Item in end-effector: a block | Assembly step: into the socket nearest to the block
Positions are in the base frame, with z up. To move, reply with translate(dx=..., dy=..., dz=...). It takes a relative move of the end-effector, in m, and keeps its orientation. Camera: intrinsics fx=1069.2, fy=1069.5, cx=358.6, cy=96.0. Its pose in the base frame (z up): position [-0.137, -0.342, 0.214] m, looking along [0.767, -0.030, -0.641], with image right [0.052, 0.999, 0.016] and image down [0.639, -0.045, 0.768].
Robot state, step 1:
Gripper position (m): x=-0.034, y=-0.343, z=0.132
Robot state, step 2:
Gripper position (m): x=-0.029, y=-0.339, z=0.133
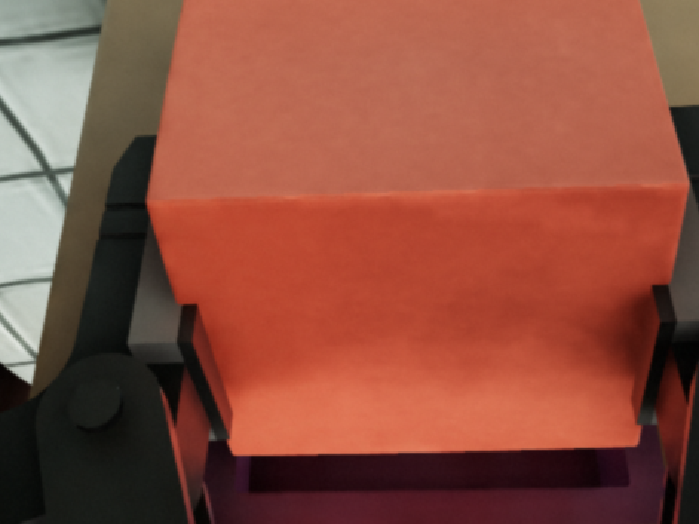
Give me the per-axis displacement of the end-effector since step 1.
x=0.005, y=0.004, z=0.001

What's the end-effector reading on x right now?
-0.029

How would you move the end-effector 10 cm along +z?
translate(dx=0.000, dy=0.000, dz=0.100)
